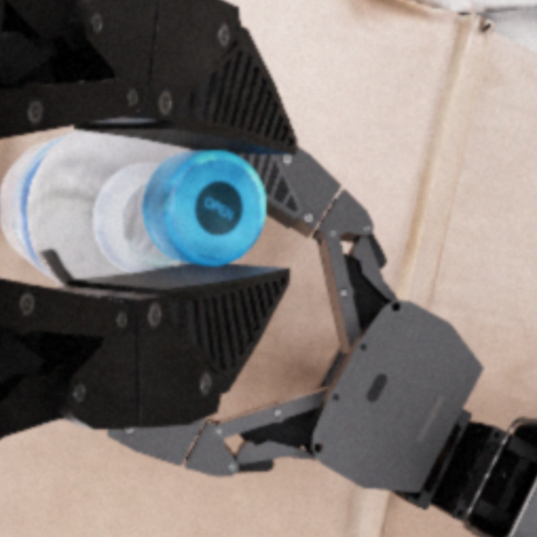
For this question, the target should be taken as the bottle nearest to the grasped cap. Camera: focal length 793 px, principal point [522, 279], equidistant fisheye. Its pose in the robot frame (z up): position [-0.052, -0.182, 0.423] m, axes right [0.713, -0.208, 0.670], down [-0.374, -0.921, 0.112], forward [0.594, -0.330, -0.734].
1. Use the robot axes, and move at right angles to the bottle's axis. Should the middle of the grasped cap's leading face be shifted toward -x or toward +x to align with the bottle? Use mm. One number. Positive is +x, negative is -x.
-9.0
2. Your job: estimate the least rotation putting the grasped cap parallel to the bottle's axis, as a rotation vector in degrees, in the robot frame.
[-2, -6, 0]
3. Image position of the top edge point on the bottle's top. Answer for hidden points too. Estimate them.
[168, 176]
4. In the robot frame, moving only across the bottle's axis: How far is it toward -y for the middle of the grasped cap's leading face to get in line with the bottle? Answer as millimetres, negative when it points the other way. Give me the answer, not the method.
+1.3
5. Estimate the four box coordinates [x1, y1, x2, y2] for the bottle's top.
[118, 176, 202, 266]
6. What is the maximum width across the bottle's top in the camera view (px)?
91 px
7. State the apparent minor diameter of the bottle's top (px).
83 px
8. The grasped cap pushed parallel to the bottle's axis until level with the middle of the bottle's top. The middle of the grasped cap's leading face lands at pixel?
[188, 206]
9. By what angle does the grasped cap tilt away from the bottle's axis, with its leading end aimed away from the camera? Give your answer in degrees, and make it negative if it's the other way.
-6.0
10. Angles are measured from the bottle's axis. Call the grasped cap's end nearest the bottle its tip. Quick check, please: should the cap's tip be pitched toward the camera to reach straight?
No
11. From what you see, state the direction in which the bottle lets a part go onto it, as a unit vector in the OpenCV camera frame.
[-0.67, -0.11, 0.73]
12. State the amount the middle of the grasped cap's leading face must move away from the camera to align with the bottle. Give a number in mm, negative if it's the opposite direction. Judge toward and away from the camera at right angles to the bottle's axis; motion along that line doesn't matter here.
-7.4
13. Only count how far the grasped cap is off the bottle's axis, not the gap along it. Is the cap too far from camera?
Yes
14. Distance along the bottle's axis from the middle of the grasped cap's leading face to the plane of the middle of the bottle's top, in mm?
3.9 mm
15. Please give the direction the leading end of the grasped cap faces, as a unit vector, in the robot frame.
[-0.10, 0.03, -0.99]
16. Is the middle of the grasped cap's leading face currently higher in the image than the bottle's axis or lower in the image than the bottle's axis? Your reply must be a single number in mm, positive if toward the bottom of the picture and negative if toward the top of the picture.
-5.3
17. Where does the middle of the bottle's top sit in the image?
[161, 221]
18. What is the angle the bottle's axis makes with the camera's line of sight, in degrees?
16.4°
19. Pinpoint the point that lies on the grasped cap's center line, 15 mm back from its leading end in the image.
[215, 208]
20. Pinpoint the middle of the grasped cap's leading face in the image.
[192, 206]
